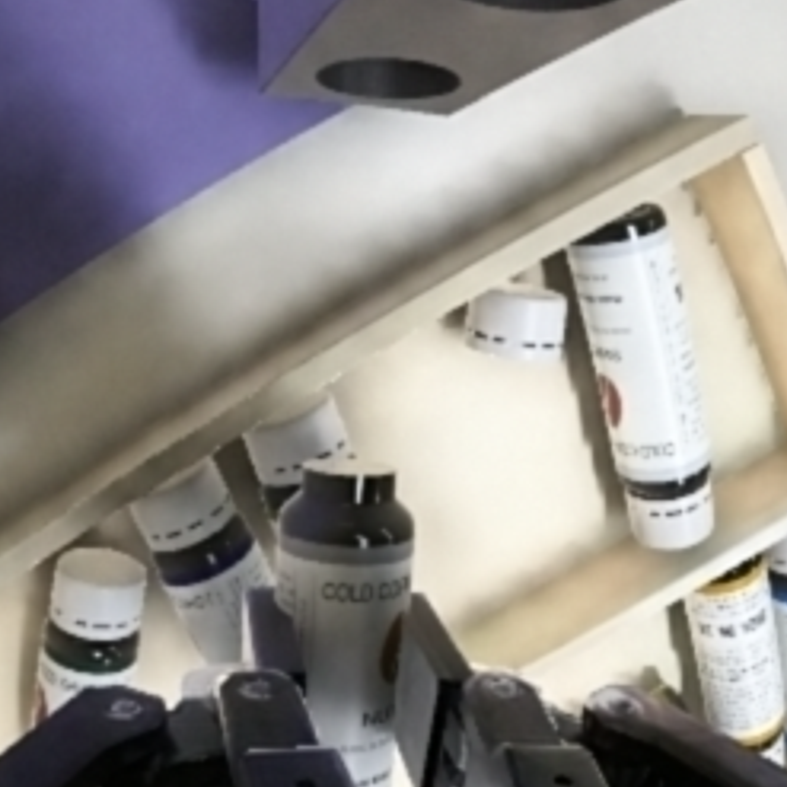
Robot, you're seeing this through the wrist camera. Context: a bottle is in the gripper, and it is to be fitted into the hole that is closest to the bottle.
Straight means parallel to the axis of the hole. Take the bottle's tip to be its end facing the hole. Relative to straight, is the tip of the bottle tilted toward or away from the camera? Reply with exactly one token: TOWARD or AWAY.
TOWARD
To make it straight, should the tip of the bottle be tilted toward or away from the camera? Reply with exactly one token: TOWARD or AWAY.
AWAY
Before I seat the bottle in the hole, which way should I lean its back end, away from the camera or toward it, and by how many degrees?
Toward the camera, by 4 degrees.
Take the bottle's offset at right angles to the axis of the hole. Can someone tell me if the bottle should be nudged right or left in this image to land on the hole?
It should be nudged right.
